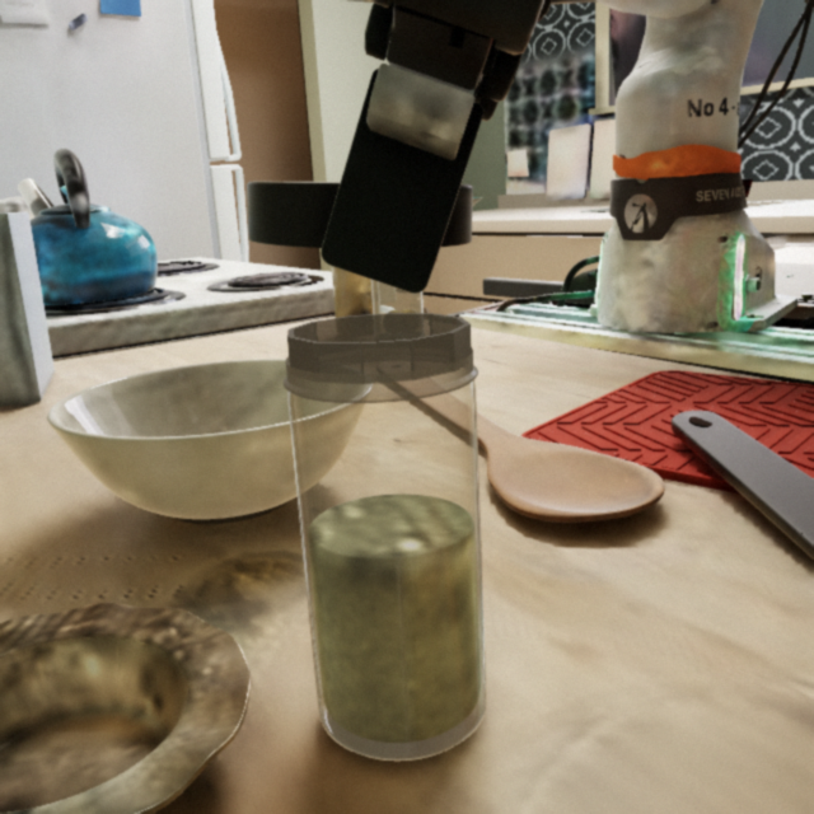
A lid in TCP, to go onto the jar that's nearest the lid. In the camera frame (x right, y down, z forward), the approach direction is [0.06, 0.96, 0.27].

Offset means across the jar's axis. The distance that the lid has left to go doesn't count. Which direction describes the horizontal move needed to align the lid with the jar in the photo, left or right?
Right
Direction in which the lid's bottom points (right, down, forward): [-0.01, 0.96, 0.27]
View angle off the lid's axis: 86°
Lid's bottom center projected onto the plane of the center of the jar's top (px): (367, 329)
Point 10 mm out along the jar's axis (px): (375, 283)

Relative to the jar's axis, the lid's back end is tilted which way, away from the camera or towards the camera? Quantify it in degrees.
Towards, 1°

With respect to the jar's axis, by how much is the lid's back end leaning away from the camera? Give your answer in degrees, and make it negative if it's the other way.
-1
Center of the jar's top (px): (377, 325)

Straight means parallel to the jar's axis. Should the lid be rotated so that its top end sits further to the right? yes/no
no

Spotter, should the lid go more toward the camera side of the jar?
No

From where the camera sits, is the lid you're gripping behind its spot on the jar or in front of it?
In front
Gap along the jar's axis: 21 mm
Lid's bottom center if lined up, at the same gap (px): (372, 238)
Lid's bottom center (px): (361, 240)
